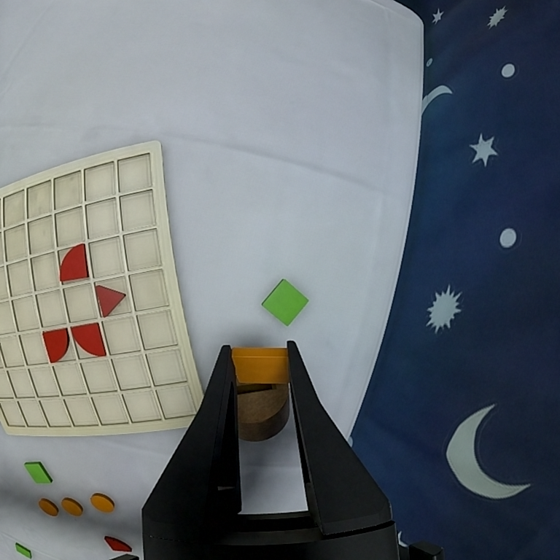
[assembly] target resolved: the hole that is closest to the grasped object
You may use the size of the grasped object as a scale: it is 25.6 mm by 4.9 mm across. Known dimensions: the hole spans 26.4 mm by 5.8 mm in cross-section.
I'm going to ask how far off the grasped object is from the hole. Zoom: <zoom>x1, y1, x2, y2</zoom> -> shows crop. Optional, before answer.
<zoom>220, 320, 360, 460</zoom>
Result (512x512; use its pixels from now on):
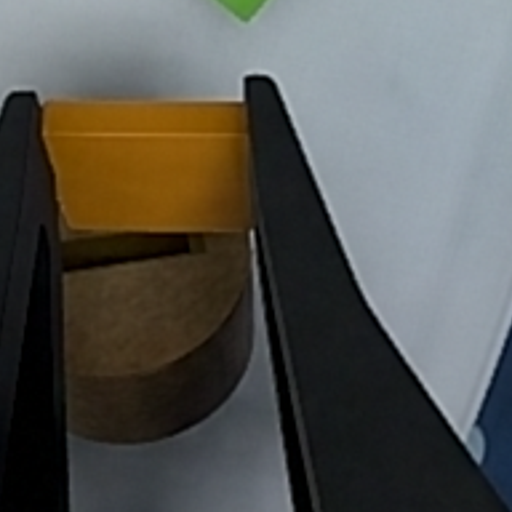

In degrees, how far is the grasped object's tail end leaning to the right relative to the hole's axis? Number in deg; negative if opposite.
-1

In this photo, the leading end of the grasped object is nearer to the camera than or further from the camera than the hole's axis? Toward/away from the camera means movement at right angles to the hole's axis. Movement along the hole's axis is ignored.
nearer

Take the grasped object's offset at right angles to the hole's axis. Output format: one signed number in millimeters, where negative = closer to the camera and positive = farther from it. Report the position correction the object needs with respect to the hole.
13

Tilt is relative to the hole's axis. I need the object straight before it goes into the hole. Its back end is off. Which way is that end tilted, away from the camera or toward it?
Toward the camera.

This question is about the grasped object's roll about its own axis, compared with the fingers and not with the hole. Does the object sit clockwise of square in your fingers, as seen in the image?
Yes

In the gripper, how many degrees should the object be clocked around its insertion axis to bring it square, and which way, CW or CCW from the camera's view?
5° CCW

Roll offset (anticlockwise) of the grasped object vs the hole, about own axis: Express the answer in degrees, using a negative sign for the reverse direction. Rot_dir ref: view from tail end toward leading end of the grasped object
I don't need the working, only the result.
-12

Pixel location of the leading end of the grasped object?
(162,215)

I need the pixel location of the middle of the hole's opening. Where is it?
(108,250)

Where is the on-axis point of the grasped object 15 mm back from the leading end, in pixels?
(152,162)

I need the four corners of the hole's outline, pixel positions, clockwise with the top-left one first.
(28,247), (185,223), (190,252), (30,276)

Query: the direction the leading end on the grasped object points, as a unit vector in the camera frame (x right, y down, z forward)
[0.04, 0.73, 0.69]

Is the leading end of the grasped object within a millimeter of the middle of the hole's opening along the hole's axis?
no

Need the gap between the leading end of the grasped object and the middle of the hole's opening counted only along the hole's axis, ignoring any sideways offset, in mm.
27

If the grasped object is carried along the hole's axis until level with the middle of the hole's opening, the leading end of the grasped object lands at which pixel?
(176,305)
